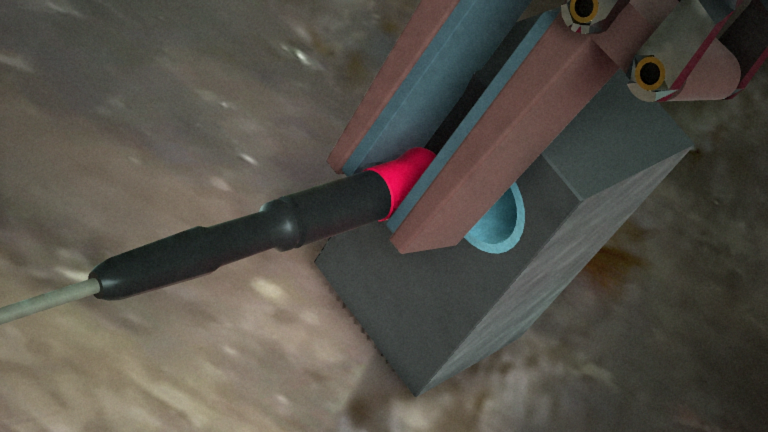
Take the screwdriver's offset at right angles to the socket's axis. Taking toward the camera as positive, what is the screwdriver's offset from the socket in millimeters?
-4.0 mm
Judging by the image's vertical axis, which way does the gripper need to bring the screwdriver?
Down
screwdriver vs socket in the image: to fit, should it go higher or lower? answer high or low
low
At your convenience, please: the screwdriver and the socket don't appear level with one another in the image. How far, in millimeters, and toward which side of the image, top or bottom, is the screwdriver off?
Toward the top, 10.1 mm
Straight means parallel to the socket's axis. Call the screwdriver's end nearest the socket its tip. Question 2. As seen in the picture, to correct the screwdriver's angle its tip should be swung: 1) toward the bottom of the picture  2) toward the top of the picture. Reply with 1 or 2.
2
